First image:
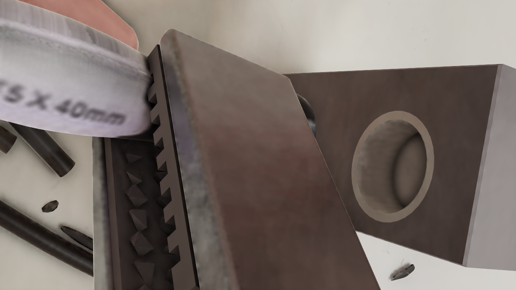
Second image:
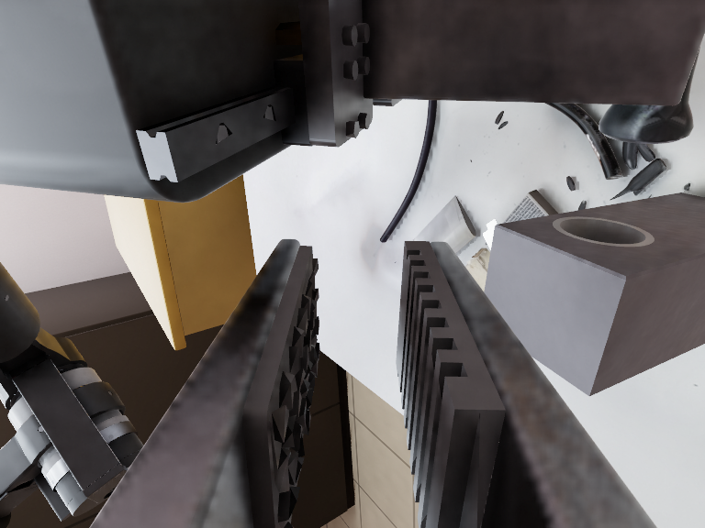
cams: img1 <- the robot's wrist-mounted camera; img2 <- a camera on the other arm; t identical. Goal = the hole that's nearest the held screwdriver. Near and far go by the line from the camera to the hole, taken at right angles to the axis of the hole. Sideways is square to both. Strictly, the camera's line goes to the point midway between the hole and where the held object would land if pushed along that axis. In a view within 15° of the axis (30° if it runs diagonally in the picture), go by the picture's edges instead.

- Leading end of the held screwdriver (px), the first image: x=286, y=141
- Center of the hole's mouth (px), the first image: x=389, y=166
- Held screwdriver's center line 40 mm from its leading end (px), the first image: x=84, y=84
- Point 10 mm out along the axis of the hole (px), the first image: x=352, y=158
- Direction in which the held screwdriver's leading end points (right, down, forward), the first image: [0.75, 0.20, 0.62]
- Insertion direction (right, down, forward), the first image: [0.84, 0.16, 0.51]
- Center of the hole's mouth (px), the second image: x=601, y=230
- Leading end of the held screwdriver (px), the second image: x=641, y=136
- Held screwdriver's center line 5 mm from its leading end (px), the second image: x=646, y=114
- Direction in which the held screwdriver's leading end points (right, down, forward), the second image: [0.08, 0.86, 0.50]
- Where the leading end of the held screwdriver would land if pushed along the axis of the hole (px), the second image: x=614, y=229
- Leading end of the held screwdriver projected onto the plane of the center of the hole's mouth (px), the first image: x=376, y=159
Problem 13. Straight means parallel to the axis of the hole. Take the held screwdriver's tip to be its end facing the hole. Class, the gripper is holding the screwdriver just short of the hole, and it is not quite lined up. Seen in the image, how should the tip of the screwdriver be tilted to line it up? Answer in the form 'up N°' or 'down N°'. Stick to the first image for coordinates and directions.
up 3.4°
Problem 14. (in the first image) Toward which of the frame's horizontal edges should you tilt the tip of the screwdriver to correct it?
Toward the top edge
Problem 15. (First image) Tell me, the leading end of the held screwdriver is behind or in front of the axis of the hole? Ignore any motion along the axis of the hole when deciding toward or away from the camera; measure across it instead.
Behind
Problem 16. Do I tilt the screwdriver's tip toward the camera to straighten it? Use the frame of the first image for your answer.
Yes.
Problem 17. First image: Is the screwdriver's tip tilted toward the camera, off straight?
No.
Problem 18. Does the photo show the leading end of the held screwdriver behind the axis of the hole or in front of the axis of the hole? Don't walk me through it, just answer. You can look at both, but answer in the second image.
Behind
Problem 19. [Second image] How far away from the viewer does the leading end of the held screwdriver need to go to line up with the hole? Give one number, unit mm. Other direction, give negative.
-3
